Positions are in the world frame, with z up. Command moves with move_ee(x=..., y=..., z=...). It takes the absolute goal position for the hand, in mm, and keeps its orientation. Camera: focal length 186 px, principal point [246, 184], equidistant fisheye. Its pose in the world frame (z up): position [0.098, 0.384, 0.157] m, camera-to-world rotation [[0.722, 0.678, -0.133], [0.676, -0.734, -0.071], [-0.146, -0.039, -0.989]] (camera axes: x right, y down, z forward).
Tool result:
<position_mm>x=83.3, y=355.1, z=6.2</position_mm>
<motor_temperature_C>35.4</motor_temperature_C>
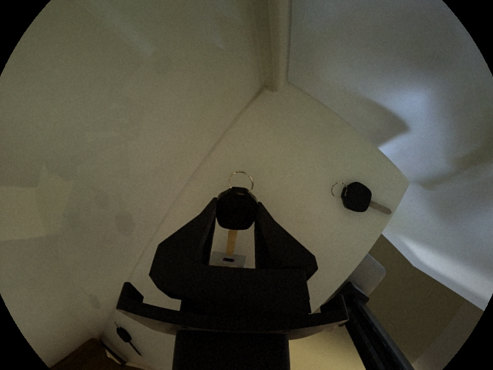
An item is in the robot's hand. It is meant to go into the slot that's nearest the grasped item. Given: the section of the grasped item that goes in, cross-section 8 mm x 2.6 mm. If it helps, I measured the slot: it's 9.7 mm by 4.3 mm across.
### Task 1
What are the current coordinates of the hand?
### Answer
x=83.3, y=355.1, z=6.2
